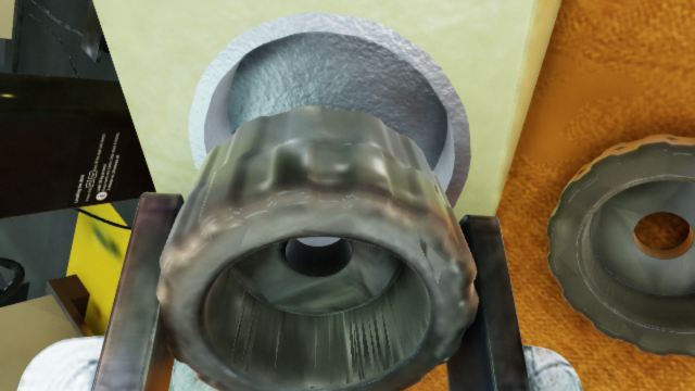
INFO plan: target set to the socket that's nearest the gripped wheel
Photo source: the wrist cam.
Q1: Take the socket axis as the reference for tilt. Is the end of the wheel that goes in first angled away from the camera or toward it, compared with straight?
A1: away
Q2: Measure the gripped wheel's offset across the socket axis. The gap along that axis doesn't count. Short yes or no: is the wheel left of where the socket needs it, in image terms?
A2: No
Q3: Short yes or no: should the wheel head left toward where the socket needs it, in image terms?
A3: Yes
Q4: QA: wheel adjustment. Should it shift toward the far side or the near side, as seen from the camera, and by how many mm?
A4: Near side, 8 mm
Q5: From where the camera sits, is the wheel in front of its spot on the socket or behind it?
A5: behind
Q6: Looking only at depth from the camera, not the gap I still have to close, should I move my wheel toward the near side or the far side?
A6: Toward the near side.
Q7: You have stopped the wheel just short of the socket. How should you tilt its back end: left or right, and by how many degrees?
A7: Left, 9°
